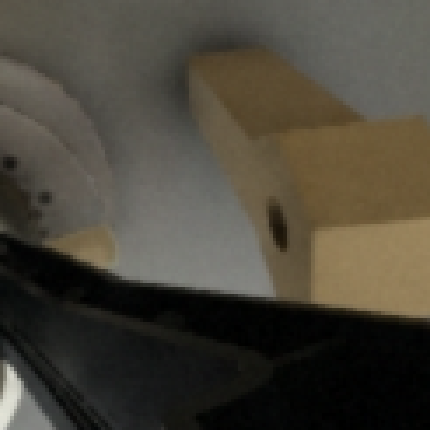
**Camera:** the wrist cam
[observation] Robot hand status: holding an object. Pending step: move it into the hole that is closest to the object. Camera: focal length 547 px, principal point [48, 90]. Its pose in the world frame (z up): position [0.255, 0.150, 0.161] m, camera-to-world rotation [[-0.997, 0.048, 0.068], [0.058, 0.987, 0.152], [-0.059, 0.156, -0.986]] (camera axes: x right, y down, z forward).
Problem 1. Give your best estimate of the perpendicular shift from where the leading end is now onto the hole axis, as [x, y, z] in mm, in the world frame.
[0.0, -0.4, -0.7]
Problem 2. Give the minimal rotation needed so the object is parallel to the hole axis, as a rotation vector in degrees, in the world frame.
[-1, 17, -5]
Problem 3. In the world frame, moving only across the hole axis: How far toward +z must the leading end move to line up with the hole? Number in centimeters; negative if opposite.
-0.1
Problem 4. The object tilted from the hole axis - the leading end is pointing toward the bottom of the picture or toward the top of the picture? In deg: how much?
11 deg up
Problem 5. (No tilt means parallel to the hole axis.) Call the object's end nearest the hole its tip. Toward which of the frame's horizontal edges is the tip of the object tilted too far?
Toward the top edge
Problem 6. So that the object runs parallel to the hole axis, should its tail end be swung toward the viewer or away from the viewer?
away
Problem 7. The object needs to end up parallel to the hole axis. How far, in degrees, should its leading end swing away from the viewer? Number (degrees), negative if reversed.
-14
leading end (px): [112, 244]
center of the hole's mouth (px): [276, 222]
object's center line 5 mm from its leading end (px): [84, 253]
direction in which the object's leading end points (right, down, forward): [0.95, -0.24, 0.21]
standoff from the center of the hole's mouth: 2.8 cm
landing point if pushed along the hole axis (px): [278, 227]
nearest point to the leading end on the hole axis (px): [111, 240]
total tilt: 18 deg
